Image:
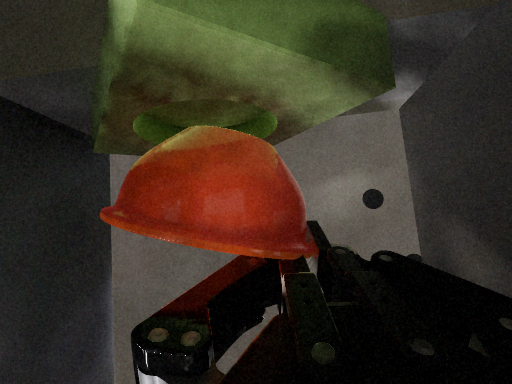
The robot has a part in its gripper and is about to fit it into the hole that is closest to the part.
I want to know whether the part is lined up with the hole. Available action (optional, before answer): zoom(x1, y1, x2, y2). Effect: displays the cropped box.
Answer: zoom(50, 0, 360, 310)
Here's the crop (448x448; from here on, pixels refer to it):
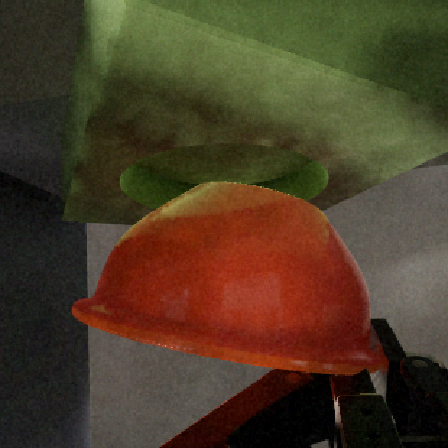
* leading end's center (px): (261, 203)
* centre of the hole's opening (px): (228, 188)
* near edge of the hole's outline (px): (220, 143)
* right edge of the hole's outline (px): (327, 184)
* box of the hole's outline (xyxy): [120, 143, 328, 216]
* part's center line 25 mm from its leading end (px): (248, 267)
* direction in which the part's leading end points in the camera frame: [0.19, -0.98, 0.07]
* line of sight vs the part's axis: 77 degrees
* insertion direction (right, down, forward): [-0.08, -0.99, 0.12]
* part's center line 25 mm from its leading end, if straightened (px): (266, 267)
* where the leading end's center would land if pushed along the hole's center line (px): (259, 180)
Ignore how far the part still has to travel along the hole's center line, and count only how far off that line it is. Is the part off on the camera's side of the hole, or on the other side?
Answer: the camera's side
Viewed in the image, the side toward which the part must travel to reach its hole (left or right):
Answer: Left
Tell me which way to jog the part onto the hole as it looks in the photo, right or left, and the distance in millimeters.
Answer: Left, 12 millimeters
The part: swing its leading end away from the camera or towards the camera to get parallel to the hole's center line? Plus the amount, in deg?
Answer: 5 degrees away
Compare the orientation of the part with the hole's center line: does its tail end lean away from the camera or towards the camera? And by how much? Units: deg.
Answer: 5 degrees away
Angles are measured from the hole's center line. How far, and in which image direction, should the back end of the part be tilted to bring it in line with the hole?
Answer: 15° to the right
